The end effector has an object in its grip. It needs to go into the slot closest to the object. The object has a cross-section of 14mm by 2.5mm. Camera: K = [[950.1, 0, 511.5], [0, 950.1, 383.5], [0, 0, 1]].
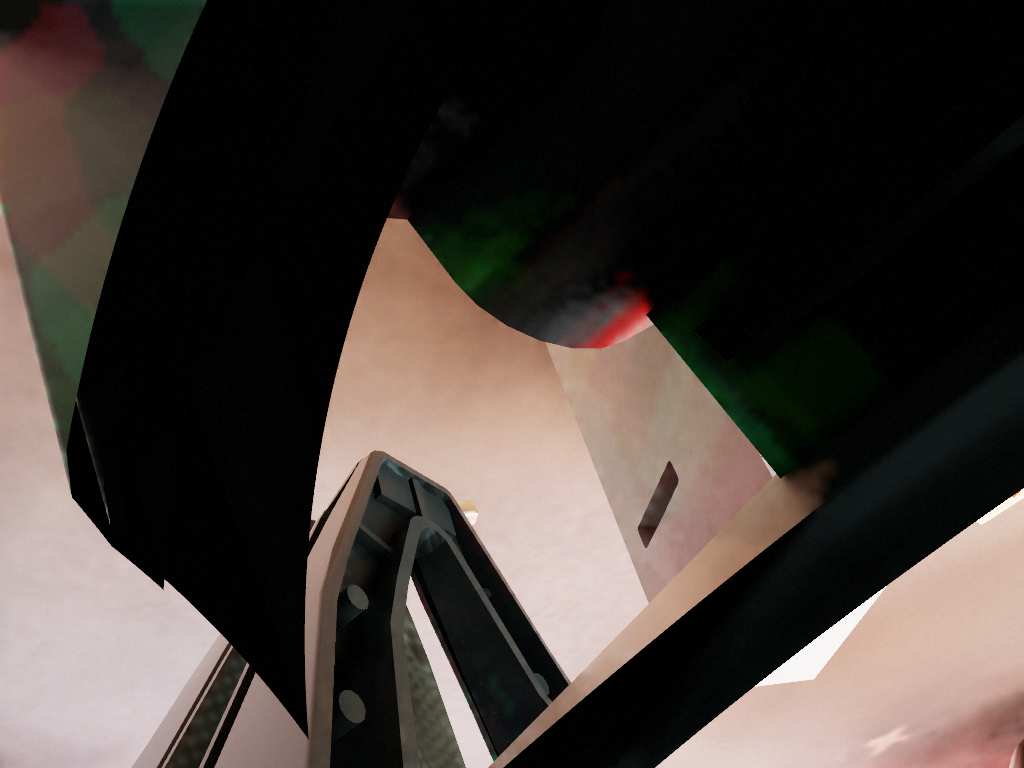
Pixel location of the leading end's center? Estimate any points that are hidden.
(475, 512)

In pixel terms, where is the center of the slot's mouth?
(657, 506)

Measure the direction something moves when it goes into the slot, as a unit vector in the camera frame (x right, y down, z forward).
[0.95, -0.01, 0.31]

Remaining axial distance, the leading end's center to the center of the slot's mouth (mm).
27.5 mm

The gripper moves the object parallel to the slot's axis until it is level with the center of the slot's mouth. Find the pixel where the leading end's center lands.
(659, 502)

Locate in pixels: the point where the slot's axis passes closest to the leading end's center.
(474, 516)

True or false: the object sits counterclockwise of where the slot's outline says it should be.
False.

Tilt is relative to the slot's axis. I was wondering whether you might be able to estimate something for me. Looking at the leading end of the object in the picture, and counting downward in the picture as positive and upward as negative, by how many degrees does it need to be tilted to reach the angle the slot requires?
+3.5°

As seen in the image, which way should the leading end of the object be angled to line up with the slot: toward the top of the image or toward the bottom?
bottom

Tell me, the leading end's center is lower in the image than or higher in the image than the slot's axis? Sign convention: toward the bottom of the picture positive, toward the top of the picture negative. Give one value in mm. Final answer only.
-0.5

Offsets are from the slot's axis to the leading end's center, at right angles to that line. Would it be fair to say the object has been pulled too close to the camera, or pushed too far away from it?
pulled

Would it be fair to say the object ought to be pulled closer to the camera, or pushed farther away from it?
pushed

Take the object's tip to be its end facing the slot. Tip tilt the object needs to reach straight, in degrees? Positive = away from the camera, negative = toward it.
-3.2°

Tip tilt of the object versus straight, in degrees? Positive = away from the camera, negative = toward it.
+3.2°
